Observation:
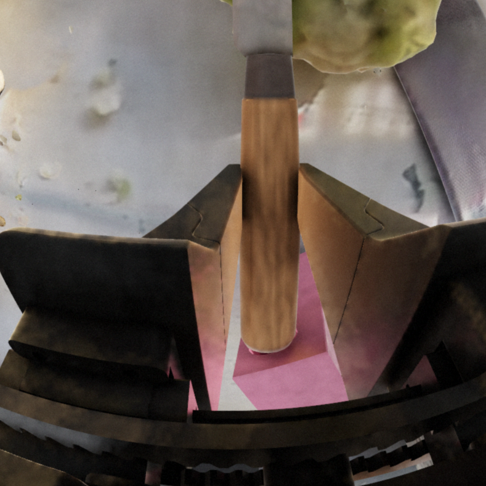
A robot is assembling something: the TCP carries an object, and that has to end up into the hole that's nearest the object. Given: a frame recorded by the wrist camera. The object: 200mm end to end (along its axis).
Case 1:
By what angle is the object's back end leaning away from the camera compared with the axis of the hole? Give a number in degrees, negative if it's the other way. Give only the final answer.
-14
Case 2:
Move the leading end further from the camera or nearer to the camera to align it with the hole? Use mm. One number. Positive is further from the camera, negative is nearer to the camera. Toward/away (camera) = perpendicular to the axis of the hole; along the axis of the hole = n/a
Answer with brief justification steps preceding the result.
Leading end at (267, 343), hole at (272, 339)
Gap along the axis ≈ 4.7 mm
Pushed straight in, it lands at (272, 350)
Its miss has a component of 9.1 px nearer to the camera
Scale that way ≈ 1.39 px/mm
Offset = 9.1 / 1.39 = 6.5 mm
So: +6.5
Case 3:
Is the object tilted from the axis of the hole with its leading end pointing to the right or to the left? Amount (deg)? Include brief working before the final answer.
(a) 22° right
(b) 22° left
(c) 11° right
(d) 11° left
Leading end at (267, 343)
50 mm back along its center line: (269, 237)
If it were straight, that would be at (207, 244)
The difference has a component of 54.8 px to the right
At about 2.92 px/mm, that's 54.8 / 2.92 = 18.8 mm
Its back end leans asin(18.8 / 50) = 22° that way, so its leading end points to the left
So: b
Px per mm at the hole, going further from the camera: 1.3
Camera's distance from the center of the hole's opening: 15.4 cm
